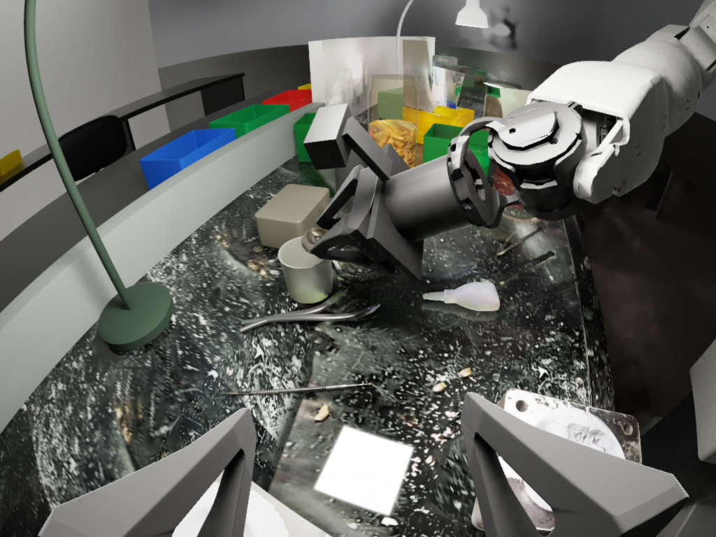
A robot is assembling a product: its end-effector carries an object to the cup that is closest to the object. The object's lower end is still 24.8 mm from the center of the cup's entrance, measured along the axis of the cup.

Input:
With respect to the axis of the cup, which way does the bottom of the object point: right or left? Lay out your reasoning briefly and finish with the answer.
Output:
Bottom at (316, 242)
10 mm back along its center line: (315, 236)
If it were straight, that would be at (316, 233)
The difference has a component of 0.8 px left
At about 1.01 px/mm, that's 0.8 / 1.01 = 0.8 mm
Its back end leans asin(0.8 / 10) = 5° that way, so its bottom points right
Answer: right

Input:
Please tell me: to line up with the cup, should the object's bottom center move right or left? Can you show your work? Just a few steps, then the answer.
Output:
Bottom at (316, 242), cup at (304, 251)
Gap along the axis ≈ 24.8 mm
Pushed straight in, it lands at (319, 261)
Its miss has a component of 12.9 px right
Scale that way ≈ 0.93 px/mm
Offset = 12.9 / 0.93 = 13.9 mm
Answer: left

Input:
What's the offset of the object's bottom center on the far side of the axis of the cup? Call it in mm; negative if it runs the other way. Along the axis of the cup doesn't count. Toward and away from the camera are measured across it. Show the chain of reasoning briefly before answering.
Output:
Bottom at (316, 242), cup at (304, 251)
Gap along the axis ≈ 24.8 mm
Pushed straight in, it lands at (319, 261)
Its miss has a component of 11.9 px closer to the camera
Scale that way ≈ 0.56 px/mm
Offset = 11.9 / 0.56 = 21.2 mm
Answer: -21.2

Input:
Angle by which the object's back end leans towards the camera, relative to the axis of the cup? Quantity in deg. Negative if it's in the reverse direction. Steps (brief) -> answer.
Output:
Bottom at (316, 242)
10 mm back along its center line: (315, 236)
If it were straight, that would be at (316, 233)
The difference has a component of 1.9 px closer to the camera
At about 0.56 px/mm, that's 1.9 / 0.56 = 3.4 mm
Its back end leans asin(3.4 / 10) = 20° that way, so its bottom points farther from the camera
Answer: 20
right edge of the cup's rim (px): (330, 247)
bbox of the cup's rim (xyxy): [279, 236, 329, 267]
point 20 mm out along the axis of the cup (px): (302, 236)
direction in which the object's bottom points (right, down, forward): [0.03, 0.50, 0.86]
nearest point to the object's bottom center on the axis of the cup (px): (302, 232)
